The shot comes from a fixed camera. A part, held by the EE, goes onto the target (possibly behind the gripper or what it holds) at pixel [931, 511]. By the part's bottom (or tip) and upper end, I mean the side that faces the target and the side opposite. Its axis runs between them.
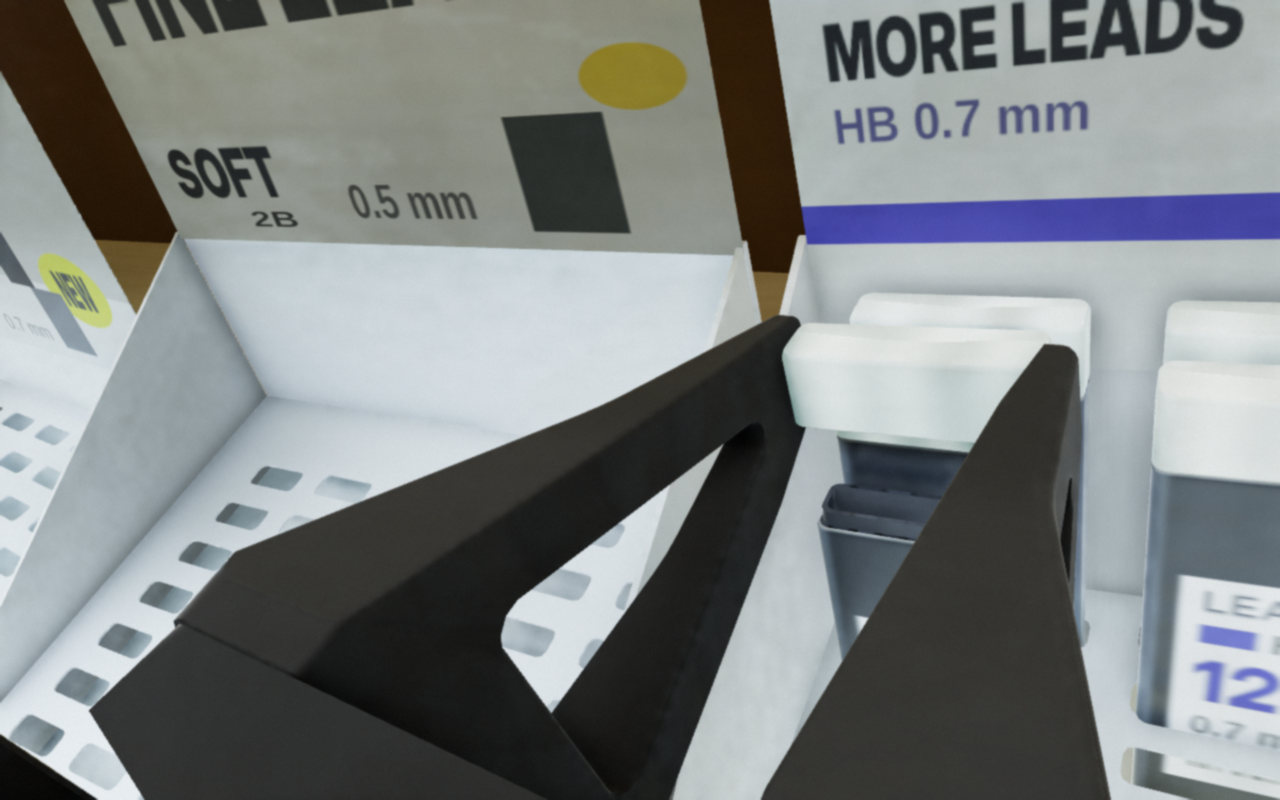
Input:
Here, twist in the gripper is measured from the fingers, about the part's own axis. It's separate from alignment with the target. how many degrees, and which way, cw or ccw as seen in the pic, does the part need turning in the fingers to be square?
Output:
6° cw

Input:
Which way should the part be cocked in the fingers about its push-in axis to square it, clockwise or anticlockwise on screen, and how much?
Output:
clockwise, 6°

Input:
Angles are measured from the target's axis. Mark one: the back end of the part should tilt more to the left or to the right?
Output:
right

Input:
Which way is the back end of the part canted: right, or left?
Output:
It's canted left.

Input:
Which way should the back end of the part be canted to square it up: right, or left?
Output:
It should be canted right.
